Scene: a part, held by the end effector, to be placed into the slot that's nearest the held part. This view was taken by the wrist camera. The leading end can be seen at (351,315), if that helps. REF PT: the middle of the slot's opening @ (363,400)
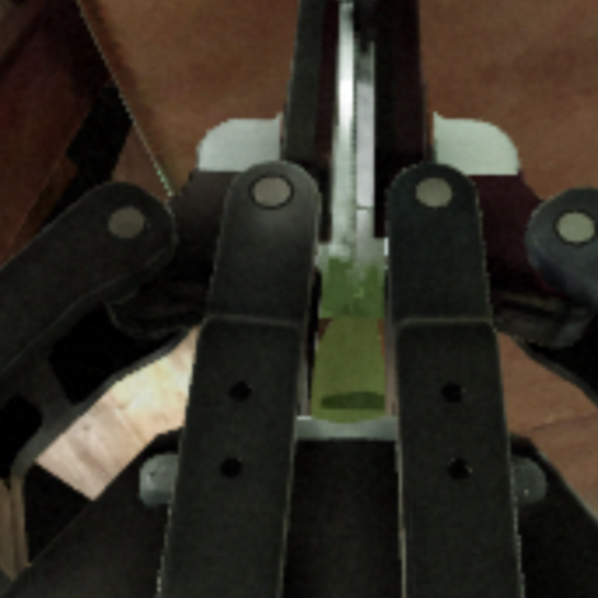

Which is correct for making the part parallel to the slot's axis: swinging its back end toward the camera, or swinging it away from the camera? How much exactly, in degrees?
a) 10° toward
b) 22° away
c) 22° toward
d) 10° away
b
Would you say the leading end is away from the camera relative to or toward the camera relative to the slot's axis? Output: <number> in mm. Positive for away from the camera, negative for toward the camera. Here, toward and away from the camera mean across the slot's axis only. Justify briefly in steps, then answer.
Leading end at (351,315), slot at (363,400)
Gap along the axis ≈ 27.8 mm
Pushed straight in, it lands at (348,394)
Its miss has a component of 5.2 px away from the camera
Scale that way ≈ 2.78 px/mm
Offset = 5.2 / 2.78 = 1.9 mm
Answer: 1.9
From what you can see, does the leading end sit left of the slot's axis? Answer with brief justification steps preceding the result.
Leading end at (351,315), slot at (363,400)
Gap along the axis ≈ 27.8 mm
Pushed straight in, it lands at (348,394)
Its miss has a component of 15.5 px left
Scale that way ≈ 3.95 px/mm
Offset = 15.5 / 3.95 = 3.9 mm
Answer: Yes
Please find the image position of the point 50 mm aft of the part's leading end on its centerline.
(352,206)
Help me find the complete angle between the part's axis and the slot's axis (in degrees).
22°
